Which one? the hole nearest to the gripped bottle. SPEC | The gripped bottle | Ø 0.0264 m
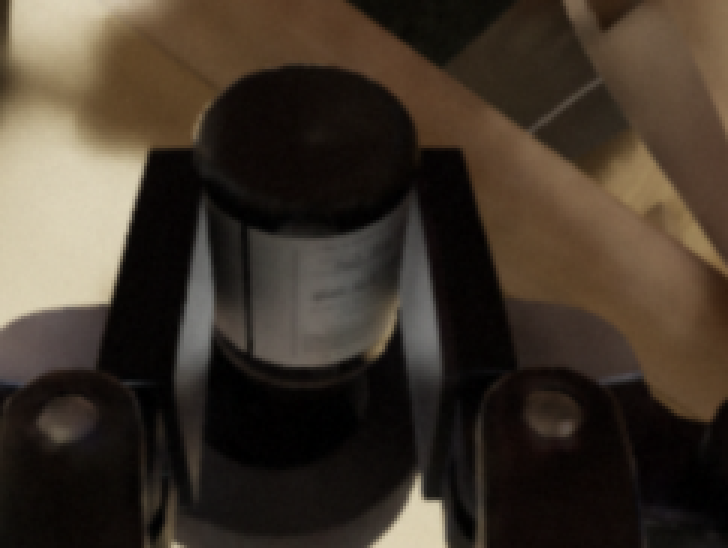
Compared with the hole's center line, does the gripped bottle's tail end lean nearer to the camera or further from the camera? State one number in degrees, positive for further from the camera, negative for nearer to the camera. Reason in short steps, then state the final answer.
If it were straight, the gripped bottle would be seen about 29° from end-on
It's seen about 33° from end-on
Its tail end leans 33 - 29 = 4° further from the camera, so its leading end points nearer to the camera
So: 4

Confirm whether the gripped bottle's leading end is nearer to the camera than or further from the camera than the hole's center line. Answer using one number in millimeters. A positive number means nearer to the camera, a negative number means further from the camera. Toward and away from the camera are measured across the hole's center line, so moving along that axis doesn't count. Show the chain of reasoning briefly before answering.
Leading end at [300, 350], hole at [274, 385]
Gap along the axis ≈ 3.8 mm
Pushed straight in, it lands at [300, 362]
Its miss has a component of 23.9 px further from the camera
Scale that way ≈ 5.68 px/mm
Offset = 23.9 / 5.68 = 4.2 mm
So: -4.2
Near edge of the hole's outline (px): [273, 468]
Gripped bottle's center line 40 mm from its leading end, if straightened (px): [305, 181]
